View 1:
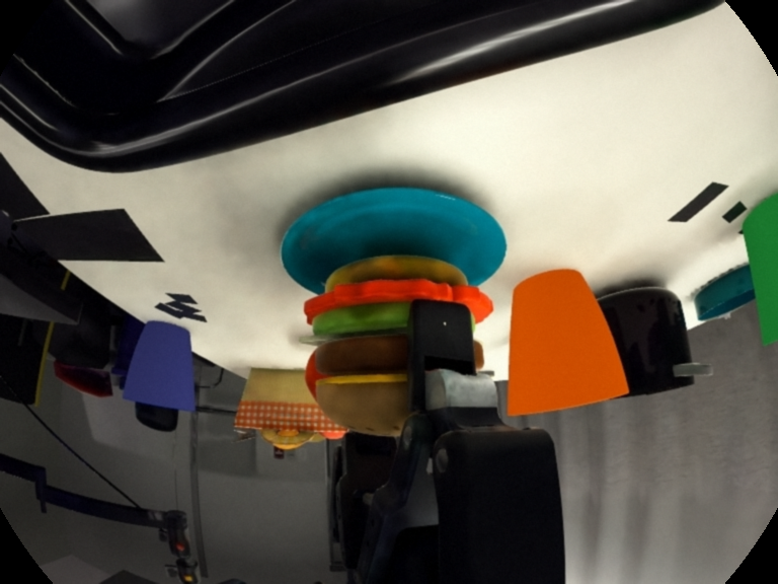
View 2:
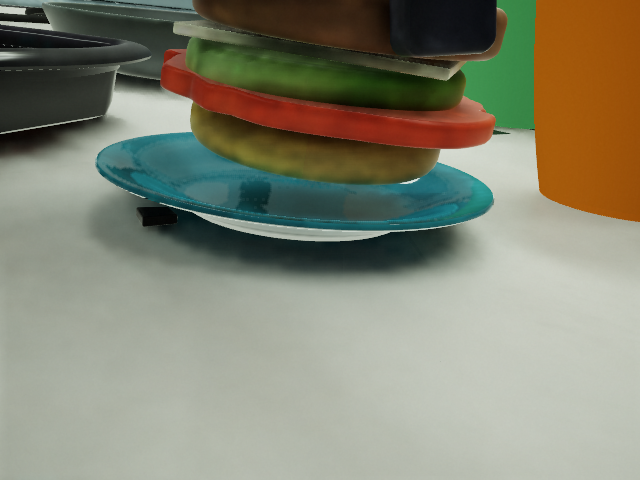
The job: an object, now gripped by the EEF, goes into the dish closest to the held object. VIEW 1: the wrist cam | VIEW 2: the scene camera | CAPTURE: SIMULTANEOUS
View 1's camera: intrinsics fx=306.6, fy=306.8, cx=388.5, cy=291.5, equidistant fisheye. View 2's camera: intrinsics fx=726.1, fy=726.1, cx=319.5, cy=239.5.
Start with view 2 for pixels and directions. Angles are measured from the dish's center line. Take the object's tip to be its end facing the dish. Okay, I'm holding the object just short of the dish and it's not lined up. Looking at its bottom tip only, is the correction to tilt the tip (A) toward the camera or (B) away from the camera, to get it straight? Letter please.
A

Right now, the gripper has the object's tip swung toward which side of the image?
Left

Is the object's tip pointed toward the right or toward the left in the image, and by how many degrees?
Toward the left, 3°

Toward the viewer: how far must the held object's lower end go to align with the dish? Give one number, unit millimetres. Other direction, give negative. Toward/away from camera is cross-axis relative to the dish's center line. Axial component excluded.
-2.2
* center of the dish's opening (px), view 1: x=394, y=267
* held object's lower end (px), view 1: x=396, y=281
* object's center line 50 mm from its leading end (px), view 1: x=399, y=396
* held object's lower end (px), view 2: x=313, y=152
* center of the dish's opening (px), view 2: x=297, y=167
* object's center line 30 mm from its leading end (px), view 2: x=332, y=30
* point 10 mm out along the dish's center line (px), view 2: x=301, y=128
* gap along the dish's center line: 4.8 mm
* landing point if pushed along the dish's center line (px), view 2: x=311, y=170
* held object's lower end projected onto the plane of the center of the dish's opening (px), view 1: x=396, y=271

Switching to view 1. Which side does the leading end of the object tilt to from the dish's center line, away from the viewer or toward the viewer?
toward

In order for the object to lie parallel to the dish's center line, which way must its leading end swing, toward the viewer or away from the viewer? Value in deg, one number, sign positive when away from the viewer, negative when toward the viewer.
4
